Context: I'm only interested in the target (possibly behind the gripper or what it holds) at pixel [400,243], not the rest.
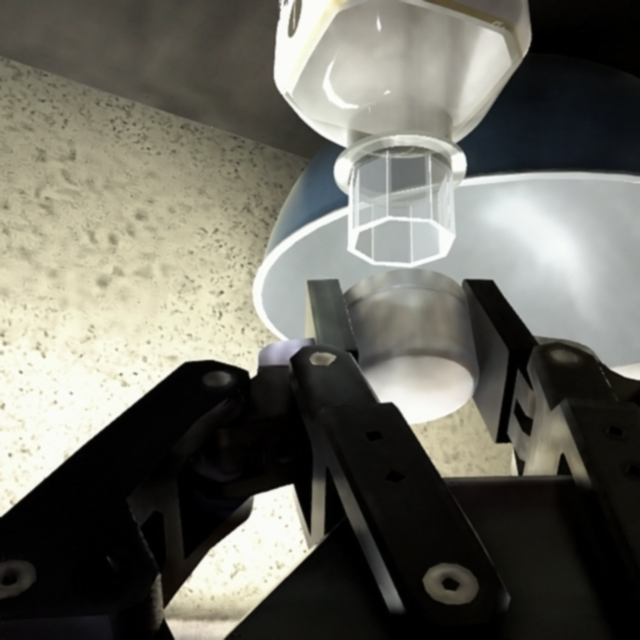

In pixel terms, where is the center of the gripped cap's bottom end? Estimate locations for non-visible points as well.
(399, 313)
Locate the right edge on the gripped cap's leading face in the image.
(467, 306)
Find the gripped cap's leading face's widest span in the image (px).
136 px
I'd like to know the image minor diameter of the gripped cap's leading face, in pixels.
83 px
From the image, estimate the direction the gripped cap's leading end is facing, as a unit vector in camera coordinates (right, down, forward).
[-0.05, -0.78, 0.62]
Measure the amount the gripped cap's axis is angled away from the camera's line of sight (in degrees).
51.7°
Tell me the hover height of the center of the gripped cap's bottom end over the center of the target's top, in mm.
18.2 mm
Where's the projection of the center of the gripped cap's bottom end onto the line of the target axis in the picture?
(400, 312)
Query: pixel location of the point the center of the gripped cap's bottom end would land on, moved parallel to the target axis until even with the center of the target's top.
(398, 243)
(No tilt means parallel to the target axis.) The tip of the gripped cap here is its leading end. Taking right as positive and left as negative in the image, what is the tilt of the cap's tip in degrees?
-6.3°
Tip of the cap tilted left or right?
Left
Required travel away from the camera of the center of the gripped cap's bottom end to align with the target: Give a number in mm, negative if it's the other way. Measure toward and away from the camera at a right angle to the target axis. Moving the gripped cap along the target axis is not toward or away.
-0.1
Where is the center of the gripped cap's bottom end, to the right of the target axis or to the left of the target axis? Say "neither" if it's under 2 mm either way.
neither
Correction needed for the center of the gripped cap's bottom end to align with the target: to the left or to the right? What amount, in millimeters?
right, 0.3 mm
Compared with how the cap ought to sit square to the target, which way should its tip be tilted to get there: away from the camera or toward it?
Toward it
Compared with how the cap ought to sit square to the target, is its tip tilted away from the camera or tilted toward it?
Away from the camera
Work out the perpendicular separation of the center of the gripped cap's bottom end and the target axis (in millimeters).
0.3 mm
